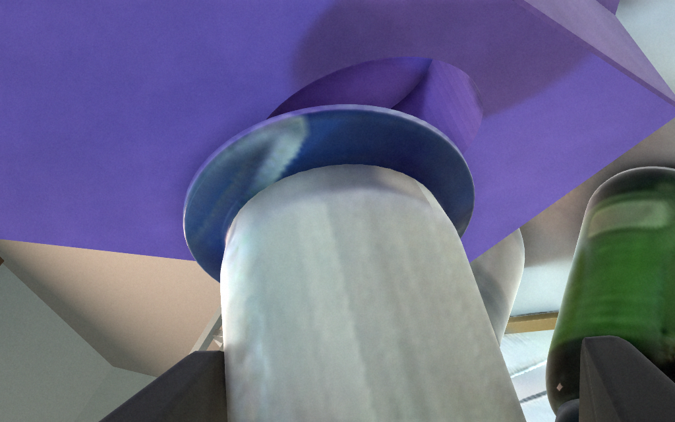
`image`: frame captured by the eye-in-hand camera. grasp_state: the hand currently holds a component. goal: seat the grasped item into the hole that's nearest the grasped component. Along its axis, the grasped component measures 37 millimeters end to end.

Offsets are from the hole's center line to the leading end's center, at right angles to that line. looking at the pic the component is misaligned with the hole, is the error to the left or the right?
to the left

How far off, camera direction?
9.2 mm too close to the camera.

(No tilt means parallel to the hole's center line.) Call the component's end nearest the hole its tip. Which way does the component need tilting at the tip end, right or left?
Left

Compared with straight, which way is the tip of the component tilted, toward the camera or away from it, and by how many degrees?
Away from the camera, 10.2°

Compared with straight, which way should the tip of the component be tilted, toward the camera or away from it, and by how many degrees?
Toward the camera, 10.2°

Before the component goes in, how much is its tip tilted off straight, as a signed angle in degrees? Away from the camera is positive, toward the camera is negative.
+10.2°
